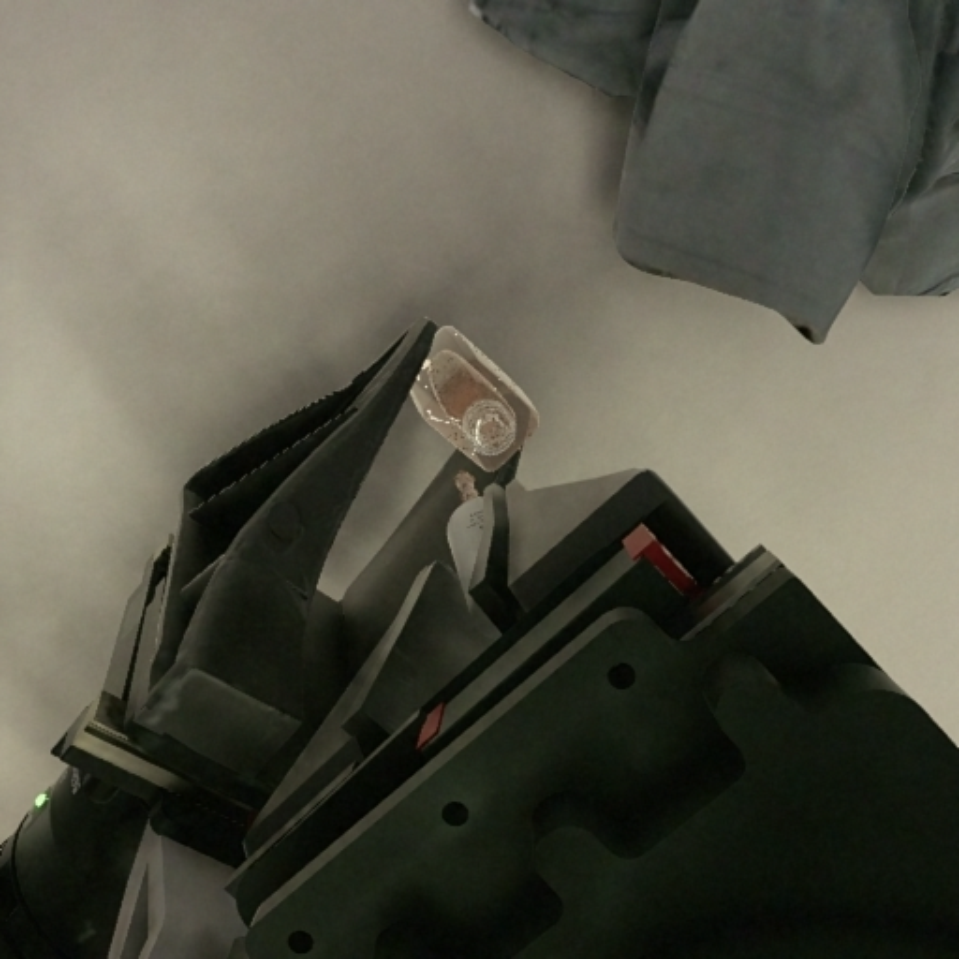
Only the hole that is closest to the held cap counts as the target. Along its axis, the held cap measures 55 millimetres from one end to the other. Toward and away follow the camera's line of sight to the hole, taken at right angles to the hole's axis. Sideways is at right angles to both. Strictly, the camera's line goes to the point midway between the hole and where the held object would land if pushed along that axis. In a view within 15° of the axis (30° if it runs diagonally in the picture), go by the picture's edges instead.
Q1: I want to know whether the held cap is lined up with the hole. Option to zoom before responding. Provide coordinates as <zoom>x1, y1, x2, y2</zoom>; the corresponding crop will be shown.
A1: <zoom>370, 420, 560, 610</zoom>
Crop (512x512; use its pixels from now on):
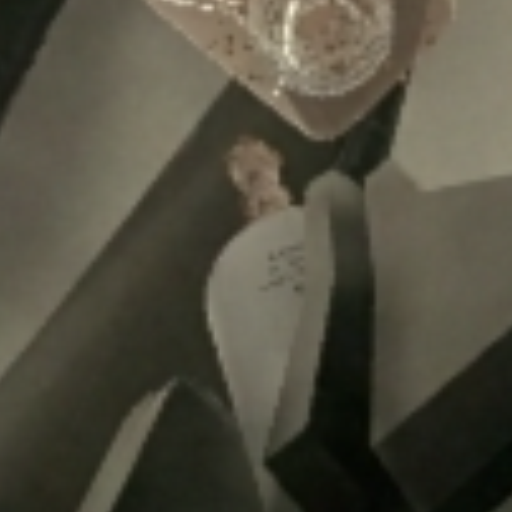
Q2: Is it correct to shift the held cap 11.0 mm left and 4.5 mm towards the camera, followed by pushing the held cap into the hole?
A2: Not yet. That move goes the wrong way. Swing the held cap's tail end 3° right, pivoting on its leading end. Move the held cap 11.0 mm right and 4.5 mm towards the camera. Then guide it straight in.
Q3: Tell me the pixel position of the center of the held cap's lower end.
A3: (247, 149)
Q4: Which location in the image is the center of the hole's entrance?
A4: (330, 38)
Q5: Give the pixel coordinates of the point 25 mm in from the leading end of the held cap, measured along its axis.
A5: (299, 288)
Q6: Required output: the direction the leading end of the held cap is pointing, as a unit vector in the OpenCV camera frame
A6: [-0.17, -0.43, 0.89]
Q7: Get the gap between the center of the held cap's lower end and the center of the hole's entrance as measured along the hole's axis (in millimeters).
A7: 1.0 mm
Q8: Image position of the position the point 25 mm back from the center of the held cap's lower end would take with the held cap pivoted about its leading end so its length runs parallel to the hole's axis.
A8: (314, 275)
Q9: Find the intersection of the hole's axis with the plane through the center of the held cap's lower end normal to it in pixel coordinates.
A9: (333, 42)
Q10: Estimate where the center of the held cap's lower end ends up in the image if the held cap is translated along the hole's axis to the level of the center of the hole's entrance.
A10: (245, 145)
